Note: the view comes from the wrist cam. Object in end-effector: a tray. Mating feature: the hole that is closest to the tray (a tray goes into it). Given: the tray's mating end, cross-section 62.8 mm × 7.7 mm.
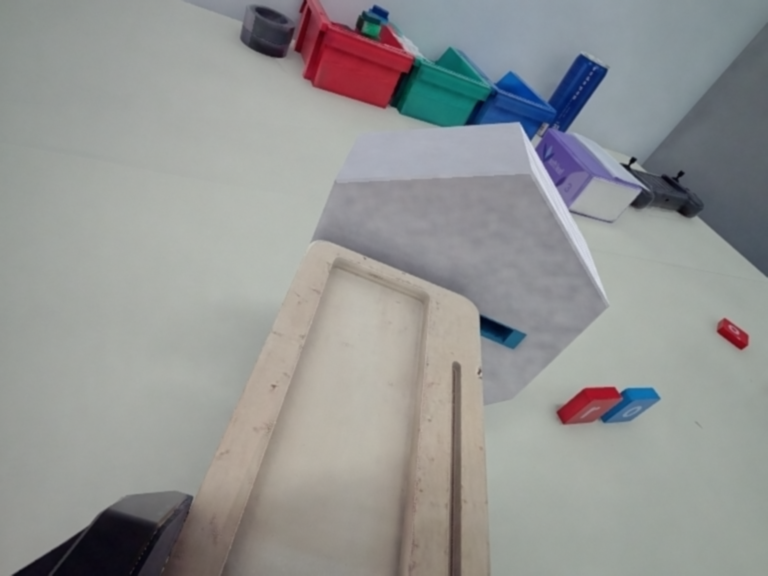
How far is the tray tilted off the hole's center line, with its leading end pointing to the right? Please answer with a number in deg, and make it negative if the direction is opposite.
-1
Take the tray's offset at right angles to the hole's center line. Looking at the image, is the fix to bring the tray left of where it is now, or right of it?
The fix is to bring it right.
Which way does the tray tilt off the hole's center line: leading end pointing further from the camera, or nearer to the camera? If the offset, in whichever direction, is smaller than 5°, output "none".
none
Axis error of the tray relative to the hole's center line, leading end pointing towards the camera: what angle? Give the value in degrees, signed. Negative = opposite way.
+1
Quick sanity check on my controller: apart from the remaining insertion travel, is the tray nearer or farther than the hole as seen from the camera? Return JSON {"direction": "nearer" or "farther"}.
{"direction": "nearer"}
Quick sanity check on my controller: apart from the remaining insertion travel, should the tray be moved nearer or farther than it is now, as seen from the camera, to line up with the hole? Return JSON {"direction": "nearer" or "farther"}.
{"direction": "farther"}
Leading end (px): (394, 276)
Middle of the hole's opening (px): (437, 306)
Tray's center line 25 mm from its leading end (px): (385, 326)
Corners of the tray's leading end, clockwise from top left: (320, 237), (472, 299), (461, 313), (314, 254)
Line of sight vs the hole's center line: 40°
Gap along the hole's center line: 9.5 mm
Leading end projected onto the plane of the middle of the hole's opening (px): (397, 261)
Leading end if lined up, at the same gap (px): (436, 322)
